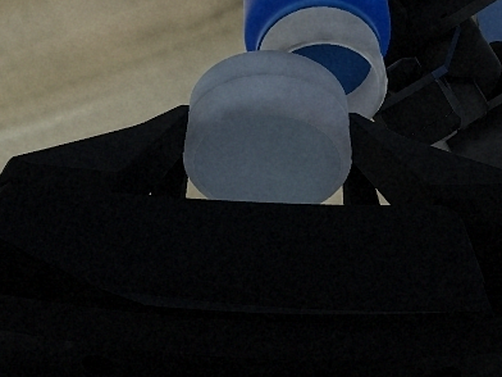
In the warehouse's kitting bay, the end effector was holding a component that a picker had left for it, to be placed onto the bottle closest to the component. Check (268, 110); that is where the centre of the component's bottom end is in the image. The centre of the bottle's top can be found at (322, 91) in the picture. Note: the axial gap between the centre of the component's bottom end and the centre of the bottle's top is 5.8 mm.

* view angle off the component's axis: 43°
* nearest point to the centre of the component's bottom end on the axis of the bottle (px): (323, 105)
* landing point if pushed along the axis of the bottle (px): (268, 97)
